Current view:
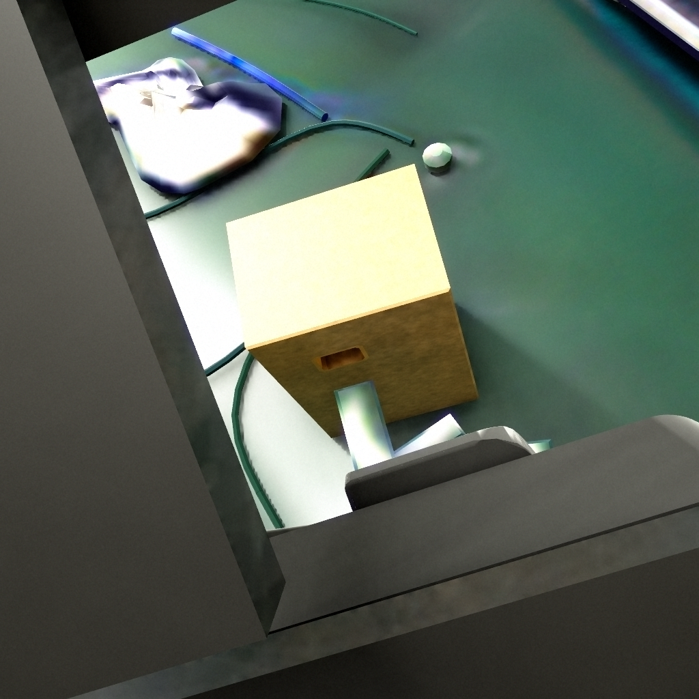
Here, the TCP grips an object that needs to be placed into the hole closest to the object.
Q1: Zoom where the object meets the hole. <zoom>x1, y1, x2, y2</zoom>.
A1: <zoom>240, 330, 400, 490</zoom>
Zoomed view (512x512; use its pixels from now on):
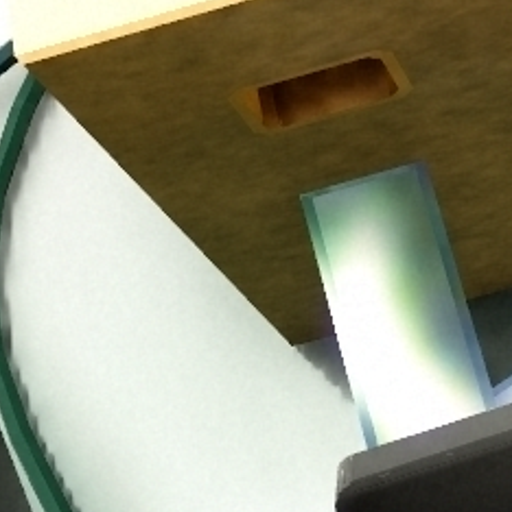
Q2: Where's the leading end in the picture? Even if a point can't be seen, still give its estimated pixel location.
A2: [366, 188]
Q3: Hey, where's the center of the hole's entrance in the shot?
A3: [321, 93]
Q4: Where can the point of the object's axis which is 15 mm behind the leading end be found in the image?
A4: [409, 387]
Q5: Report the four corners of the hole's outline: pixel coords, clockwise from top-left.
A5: [238, 93], [378, 53], [401, 93], [267, 131]
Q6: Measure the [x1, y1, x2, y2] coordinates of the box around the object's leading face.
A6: [297, 155, 434, 221]
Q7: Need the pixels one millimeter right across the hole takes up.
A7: 14.0
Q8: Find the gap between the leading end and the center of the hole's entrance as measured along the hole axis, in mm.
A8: 7.7 mm
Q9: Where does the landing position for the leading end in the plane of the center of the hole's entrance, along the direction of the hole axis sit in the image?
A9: [345, 91]
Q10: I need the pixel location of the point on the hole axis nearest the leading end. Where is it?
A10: [342, 191]
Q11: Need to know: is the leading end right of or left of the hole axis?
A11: right
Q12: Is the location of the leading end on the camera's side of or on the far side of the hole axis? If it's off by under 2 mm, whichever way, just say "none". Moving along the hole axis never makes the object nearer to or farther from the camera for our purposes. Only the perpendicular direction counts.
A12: none
